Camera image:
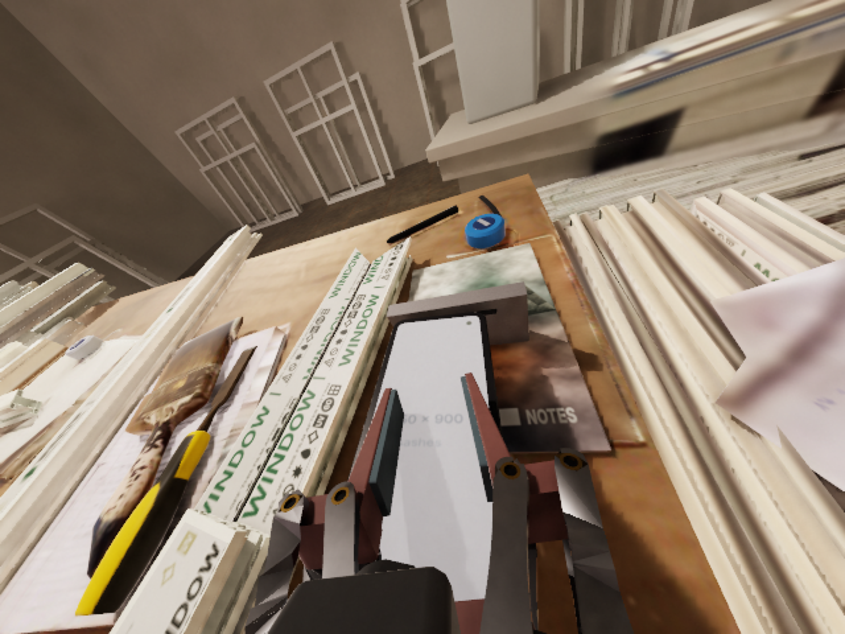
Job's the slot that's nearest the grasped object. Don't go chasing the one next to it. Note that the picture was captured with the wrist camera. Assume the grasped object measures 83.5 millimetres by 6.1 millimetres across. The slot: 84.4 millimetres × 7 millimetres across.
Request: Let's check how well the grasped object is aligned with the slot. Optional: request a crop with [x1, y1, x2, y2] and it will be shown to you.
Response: [250, 264, 620, 634]
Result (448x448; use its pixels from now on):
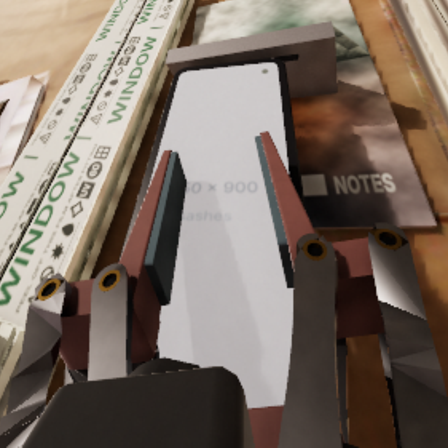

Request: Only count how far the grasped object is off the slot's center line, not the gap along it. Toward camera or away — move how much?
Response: 6 mm away from the camera.

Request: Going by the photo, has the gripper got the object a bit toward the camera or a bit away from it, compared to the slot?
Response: A bit toward the camera, 6 mm.

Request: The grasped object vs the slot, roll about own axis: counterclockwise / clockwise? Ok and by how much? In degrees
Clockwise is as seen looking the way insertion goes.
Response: clockwise, 5 deg

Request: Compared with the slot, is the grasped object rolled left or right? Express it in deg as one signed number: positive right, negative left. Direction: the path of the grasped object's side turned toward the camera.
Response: +5

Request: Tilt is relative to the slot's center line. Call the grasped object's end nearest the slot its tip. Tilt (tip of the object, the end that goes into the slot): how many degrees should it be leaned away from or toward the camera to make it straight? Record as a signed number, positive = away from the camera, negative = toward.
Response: -10°

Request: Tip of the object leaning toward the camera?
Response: No
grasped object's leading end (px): (228, 64)
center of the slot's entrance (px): (243, 64)
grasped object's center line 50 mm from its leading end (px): (223, 115)
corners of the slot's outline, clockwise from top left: (192, 69), (298, 53), (299, 59), (195, 74)
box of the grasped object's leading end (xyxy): [183, 56, 275, 71]
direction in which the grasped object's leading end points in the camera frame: [0.11, -0.63, 0.77]
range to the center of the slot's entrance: 23.6 cm
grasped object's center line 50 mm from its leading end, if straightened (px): (224, 123)
